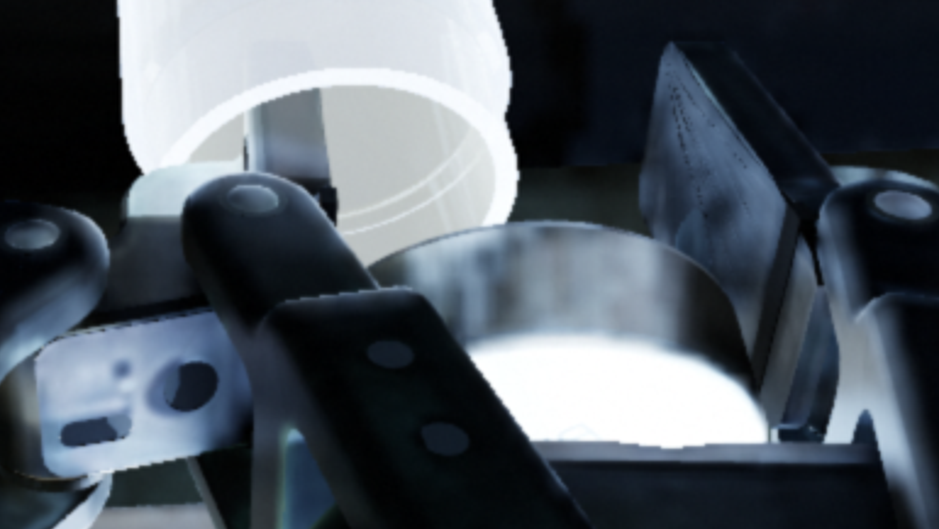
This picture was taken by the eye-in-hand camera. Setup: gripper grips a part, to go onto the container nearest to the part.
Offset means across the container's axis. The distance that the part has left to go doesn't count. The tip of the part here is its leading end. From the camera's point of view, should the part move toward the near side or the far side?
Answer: Toward the near side.
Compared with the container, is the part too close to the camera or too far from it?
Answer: Too far
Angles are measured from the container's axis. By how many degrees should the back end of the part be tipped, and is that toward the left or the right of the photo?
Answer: 4°, toward the right.
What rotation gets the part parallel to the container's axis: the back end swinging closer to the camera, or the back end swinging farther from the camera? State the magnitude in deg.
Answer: 0 deg
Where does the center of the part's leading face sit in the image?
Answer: (510, 359)
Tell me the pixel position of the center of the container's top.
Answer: (332, 204)
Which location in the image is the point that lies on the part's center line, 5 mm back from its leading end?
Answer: (517, 400)
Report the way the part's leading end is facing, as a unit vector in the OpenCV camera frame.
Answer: [0.02, -0.74, 0.67]
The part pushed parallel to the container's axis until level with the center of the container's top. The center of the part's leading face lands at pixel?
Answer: (482, 247)
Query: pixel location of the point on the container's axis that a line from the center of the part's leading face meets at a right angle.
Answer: (351, 317)
